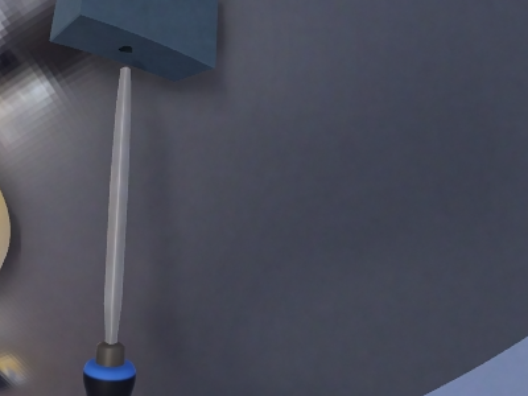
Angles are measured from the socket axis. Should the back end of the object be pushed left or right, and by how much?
Left, 2°
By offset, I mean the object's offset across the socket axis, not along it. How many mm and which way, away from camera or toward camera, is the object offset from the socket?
2.0 mm away from the camera.
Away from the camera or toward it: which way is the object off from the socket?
away
